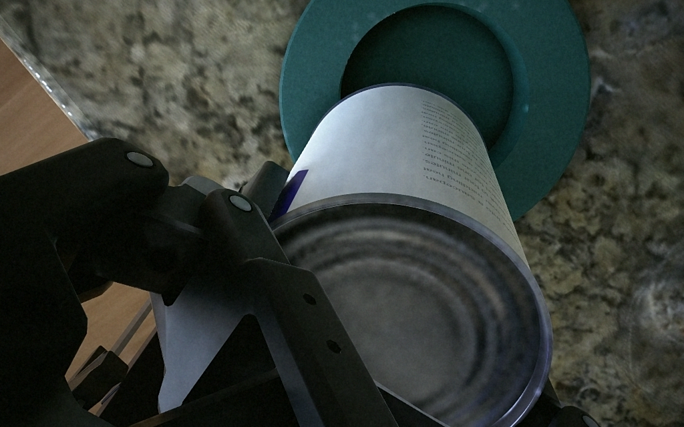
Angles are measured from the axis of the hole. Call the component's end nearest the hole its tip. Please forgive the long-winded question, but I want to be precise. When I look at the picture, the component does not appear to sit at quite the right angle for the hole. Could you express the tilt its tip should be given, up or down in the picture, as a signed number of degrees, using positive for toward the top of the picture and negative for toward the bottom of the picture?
-6°
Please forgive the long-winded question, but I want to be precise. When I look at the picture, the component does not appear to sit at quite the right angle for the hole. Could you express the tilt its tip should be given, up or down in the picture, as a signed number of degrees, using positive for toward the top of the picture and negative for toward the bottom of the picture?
-6°
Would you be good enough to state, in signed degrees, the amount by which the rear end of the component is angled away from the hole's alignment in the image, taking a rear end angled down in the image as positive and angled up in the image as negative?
+6°
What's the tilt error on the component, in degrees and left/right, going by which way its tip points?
5° right
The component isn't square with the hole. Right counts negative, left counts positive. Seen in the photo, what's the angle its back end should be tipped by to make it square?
-5°
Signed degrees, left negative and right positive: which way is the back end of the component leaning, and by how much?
-5°
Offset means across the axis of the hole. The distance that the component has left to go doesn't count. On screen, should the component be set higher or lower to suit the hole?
higher
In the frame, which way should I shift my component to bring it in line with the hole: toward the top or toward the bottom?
top
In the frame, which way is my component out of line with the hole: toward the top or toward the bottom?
bottom
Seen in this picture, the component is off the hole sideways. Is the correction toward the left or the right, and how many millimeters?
Toward the right, 15 mm
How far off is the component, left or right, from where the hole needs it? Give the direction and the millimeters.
15 mm left
